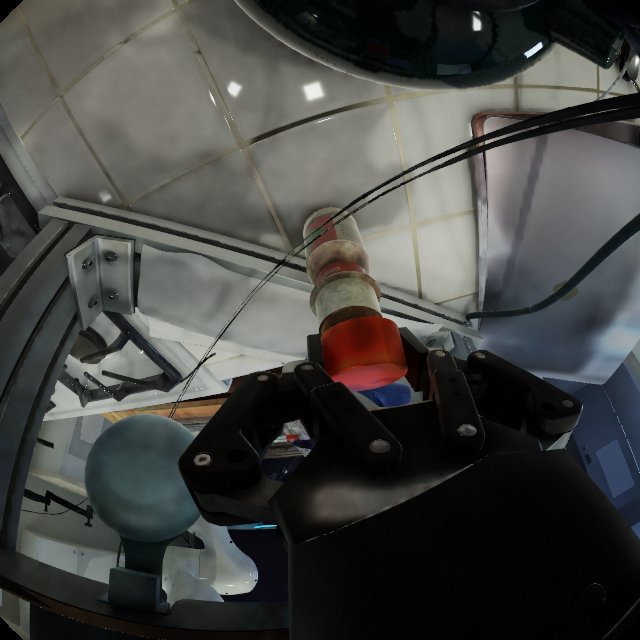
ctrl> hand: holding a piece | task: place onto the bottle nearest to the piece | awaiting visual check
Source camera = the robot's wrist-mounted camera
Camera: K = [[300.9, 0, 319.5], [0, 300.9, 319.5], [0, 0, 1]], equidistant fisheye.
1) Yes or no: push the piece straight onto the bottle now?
No. Swing the piece's rear end 13° to the near side, pivoting on its leading end. Shift the piece 3.4 mm left and 3.2 mm to the far side. Then slide it straight on.
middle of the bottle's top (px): (351, 329)
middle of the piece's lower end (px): (359, 336)
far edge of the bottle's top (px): (356, 348)
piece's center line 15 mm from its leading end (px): (364, 362)
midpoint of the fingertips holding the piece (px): (357, 345)
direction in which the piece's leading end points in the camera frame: [-0.11, -0.86, 0.50]
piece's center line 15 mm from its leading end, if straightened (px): (364, 359)
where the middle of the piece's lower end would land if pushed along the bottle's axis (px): (356, 324)
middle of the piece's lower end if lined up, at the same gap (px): (354, 341)
